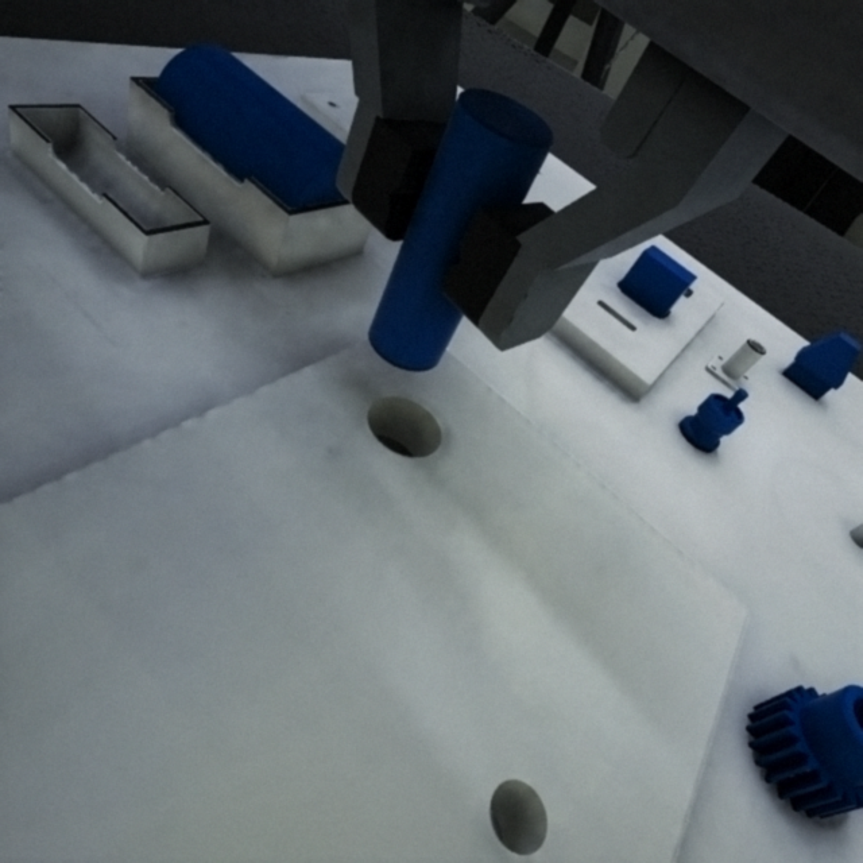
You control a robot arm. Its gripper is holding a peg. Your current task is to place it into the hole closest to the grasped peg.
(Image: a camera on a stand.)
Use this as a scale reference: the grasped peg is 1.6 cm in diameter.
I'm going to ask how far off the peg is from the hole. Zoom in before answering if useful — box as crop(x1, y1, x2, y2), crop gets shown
crop(220, 20, 750, 550)
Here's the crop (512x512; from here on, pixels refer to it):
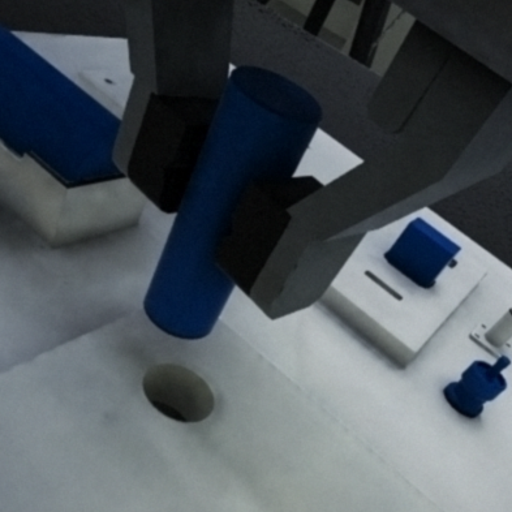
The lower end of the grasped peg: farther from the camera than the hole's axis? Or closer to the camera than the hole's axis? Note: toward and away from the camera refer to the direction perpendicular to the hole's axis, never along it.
farther
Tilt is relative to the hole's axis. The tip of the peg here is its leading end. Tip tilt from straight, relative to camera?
4° away from the camera.
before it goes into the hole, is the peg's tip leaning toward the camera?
no
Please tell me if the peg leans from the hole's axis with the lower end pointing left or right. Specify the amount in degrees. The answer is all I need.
right, 1°
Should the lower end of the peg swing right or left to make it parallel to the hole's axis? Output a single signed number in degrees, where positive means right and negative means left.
-1
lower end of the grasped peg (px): (178,313)
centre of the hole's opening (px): (179,391)
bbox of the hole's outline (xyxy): [143, 363, 214, 421]
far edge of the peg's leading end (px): (189,294)
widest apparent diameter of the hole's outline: 76 px
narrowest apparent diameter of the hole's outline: 51 px
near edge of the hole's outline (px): (167,415)
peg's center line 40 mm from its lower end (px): (256,142)
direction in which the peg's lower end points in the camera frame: [-0.35, 0.61, 0.71]
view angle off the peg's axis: 51°
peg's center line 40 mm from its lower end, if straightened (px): (263,140)
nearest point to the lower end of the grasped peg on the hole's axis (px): (202,350)
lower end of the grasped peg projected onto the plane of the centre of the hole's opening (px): (158,355)
